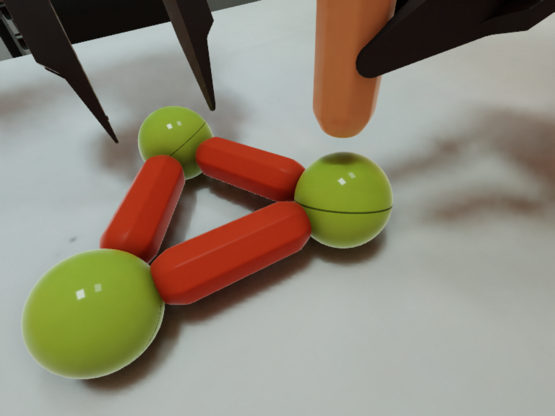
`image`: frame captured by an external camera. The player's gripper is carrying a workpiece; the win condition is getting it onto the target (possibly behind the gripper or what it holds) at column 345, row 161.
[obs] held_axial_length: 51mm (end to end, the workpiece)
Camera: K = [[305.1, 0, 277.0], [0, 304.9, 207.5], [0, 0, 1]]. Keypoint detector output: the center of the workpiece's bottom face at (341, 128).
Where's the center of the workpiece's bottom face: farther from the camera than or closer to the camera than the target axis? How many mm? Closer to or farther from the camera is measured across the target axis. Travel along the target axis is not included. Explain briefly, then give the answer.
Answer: Bottom at (341, 128), target at (345, 161)
Gap along the axis ≈ 8.4 mm
Pushed straight on, it lands at (339, 150)
Its miss has a component of 10.8 px farther from the camera
Scale that way ≈ 1.8 px/mm
Offset = 10.8 / 1.8 = 6.0 mm
Answer: Farther, 6.0 mm
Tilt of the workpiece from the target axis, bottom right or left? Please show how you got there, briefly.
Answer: Bottom at (341, 128)
30 mm back along its center line: (353, 20)
If it were straight, that would be at (350, 21)
The difference has a component of 3.8 px right
At about 4.13 px/mm, that's 3.8 / 4.13 = 0.9 mm
Its top leans asin(0.9 / 30) = 2° that way, so its bottom points left
Answer: Left
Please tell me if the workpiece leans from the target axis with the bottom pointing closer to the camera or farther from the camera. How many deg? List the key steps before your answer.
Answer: If it were straight, the workpiece would be seen about 59° from end-on
It's seen about 61° from end-on
Its top leans 61 - 59 = 2° farther from the camera, so its bottom points closer to the camera
Answer: Closer, 2 deg
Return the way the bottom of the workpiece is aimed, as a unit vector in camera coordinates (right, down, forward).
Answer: [0.04, 0.72, 0.70]
